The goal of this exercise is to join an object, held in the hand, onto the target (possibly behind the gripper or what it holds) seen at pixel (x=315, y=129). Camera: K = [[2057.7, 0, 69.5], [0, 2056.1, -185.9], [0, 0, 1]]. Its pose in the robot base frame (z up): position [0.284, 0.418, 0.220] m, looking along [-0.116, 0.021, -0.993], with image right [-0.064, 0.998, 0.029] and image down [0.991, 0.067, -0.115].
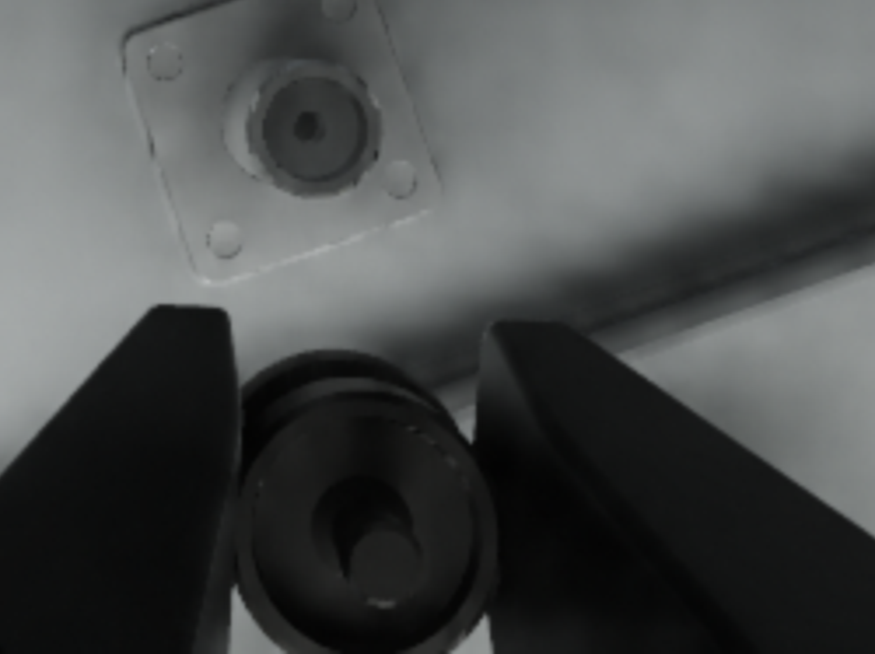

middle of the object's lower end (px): (334, 484)
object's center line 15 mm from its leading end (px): (365, 535)
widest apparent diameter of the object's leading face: 276 px
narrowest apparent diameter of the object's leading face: 263 px
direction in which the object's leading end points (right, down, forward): [0.03, 0.16, 0.99]

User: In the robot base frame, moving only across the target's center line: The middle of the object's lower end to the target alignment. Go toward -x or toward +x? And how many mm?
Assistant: 19.2 mm -x

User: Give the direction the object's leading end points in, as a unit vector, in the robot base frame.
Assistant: [0.04, 0.06, -1.00]

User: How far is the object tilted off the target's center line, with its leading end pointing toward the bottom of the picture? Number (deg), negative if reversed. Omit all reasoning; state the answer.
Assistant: 2

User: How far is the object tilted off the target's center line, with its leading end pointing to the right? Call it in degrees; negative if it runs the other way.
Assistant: 3

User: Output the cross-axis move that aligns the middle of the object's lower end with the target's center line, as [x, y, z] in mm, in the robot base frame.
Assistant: [-19.2, -1.0, 0.0]

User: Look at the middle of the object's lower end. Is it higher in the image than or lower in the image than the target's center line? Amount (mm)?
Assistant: 19.2 mm lower
